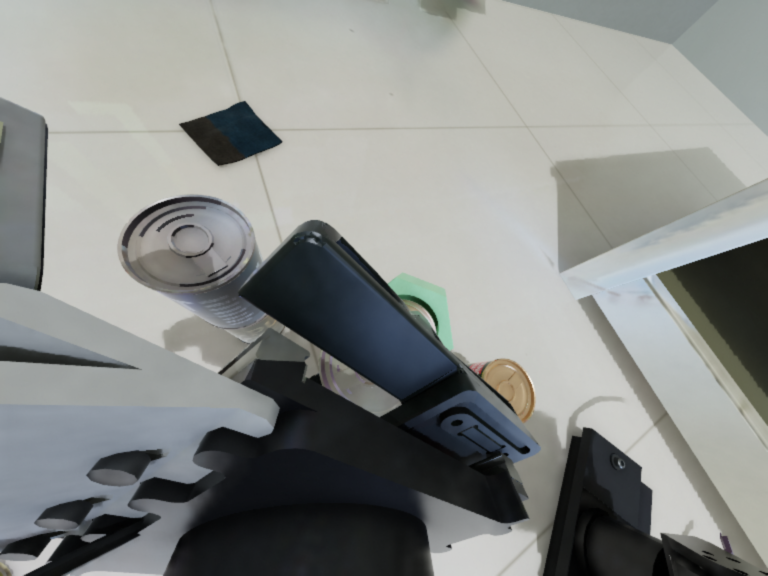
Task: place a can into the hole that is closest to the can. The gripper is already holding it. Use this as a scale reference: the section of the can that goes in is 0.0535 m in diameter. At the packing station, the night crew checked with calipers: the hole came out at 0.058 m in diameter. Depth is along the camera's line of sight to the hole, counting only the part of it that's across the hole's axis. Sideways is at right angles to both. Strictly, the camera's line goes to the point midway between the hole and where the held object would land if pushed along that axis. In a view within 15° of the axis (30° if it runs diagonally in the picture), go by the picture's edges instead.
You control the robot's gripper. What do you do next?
Tilt the can's rear end 7° right, pivoting on its leading end. Then slide it straight in.

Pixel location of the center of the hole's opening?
(404, 327)

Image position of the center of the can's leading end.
(403, 331)

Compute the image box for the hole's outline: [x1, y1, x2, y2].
[372, 294, 438, 358]

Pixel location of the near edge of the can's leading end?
(415, 302)

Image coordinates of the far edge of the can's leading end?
(391, 359)

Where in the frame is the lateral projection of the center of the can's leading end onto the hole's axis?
(402, 332)

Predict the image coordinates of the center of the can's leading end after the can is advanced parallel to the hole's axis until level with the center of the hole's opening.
(405, 327)
